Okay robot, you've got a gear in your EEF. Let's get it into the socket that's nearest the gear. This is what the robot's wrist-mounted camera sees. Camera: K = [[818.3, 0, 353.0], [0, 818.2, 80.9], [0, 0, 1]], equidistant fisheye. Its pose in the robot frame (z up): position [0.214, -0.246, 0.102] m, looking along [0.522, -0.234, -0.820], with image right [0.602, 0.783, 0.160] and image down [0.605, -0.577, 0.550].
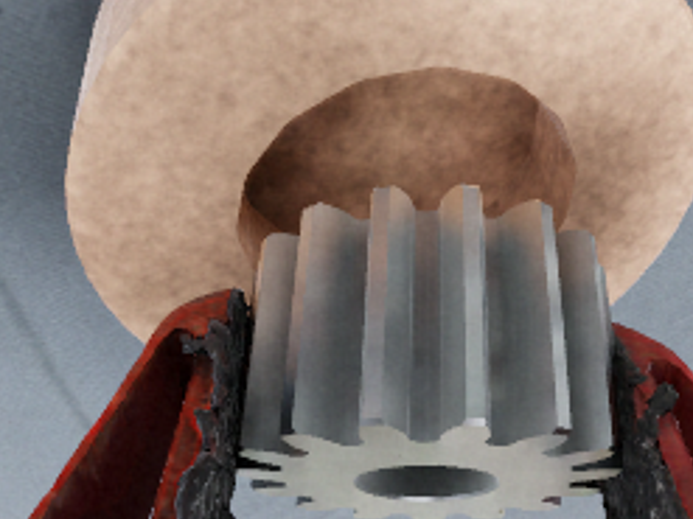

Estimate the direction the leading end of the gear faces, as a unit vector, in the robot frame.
[-0.06, 0.31, -0.95]
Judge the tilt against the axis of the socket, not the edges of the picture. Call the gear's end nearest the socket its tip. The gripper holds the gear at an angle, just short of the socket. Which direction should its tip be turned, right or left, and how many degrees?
Left, 15 degrees
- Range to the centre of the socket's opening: 10.5 cm
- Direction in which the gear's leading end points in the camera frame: [0.06, -0.73, 0.68]
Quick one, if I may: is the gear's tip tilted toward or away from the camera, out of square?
Toward
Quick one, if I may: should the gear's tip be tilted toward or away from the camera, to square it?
Away
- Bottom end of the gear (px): [429, 282]
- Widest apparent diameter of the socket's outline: 346 px
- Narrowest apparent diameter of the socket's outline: 248 px
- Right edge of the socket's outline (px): [576, 160]
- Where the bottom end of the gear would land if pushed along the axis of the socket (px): [412, 228]
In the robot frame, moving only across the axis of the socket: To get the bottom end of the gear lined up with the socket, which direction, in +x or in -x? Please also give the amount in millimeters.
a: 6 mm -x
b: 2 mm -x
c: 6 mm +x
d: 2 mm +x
b
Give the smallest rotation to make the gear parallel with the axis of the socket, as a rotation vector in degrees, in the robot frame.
[-18, -3, 0]
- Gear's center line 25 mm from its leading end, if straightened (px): [483, 456]
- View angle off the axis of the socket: 45 degrees
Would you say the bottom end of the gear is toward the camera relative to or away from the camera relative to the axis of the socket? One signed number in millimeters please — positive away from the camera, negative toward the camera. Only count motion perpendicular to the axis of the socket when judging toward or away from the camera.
2
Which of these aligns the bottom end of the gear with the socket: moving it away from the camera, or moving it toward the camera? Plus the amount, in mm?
Toward, 2 mm
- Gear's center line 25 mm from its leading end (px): [426, 481]
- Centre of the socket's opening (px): [412, 214]
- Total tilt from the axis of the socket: 18 degrees
